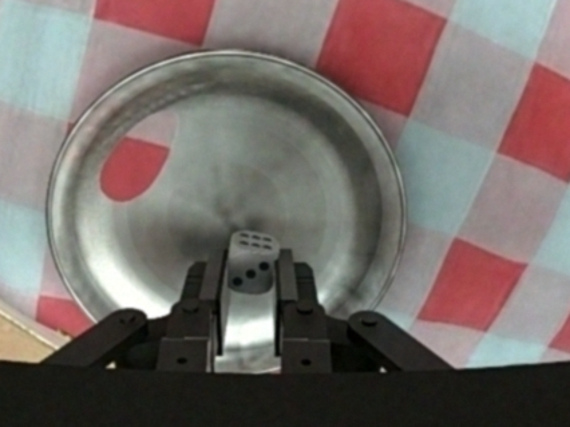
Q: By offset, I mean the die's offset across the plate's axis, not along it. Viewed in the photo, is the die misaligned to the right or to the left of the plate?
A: Right

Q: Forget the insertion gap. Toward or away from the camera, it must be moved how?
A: Toward the camera

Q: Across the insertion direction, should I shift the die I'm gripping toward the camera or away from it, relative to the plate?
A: I should shift it toward the camera.

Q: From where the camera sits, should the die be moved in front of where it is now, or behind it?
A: in front
